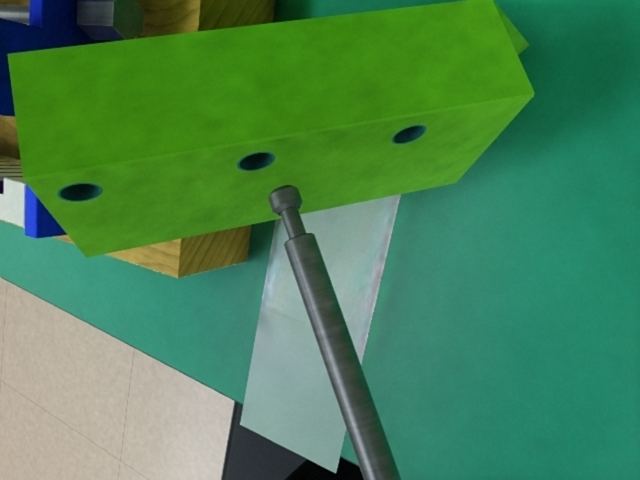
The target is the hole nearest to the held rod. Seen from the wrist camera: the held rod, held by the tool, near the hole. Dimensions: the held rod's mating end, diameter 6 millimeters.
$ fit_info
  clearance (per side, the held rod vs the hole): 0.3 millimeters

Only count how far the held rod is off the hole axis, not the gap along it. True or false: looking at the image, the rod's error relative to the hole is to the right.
True
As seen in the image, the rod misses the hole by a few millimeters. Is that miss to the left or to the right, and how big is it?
To the right, 3.3 mm
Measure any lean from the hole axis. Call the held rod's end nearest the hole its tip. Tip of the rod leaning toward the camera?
Yes
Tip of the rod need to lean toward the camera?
No
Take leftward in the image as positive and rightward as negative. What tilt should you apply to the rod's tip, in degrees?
-3.6°
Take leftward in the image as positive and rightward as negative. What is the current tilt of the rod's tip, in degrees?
3.6°
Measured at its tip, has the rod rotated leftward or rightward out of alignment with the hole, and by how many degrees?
Leftward, 3.6°
